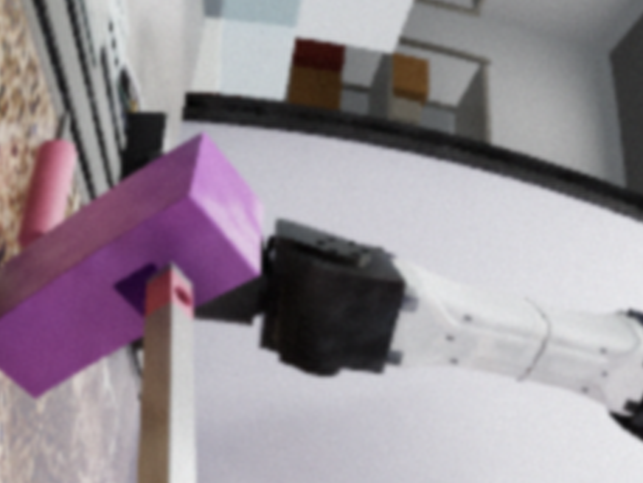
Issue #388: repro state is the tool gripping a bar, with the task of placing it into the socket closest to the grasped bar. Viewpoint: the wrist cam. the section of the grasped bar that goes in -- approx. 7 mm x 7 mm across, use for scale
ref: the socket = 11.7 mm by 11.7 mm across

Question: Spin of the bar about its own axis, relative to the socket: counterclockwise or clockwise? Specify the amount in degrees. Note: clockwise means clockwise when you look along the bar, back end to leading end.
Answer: Unclear from this view: probably between 16.0° clockwise and 12.0° counterclockwise. I'd look again from closer, or from another side.

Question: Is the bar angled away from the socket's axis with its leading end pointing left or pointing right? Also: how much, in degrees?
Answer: left, 5.4°

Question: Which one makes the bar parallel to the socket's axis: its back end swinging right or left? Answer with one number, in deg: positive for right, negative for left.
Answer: -5.4

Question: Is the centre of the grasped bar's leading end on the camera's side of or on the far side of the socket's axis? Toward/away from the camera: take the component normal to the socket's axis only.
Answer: camera's side

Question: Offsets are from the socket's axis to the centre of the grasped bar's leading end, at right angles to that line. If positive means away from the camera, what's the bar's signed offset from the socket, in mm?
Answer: -8.9 mm

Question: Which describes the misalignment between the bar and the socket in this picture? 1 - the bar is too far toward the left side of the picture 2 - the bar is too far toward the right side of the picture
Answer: 2

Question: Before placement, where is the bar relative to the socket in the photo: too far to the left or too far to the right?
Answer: It's too far to the right.
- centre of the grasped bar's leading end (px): x=169, y=268
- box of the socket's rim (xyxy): [111, 261, 183, 318]
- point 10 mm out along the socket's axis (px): x=141, y=315
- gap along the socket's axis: 2.2 mm
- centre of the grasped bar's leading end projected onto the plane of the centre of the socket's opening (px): x=170, y=263
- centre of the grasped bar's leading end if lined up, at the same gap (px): x=146, y=295
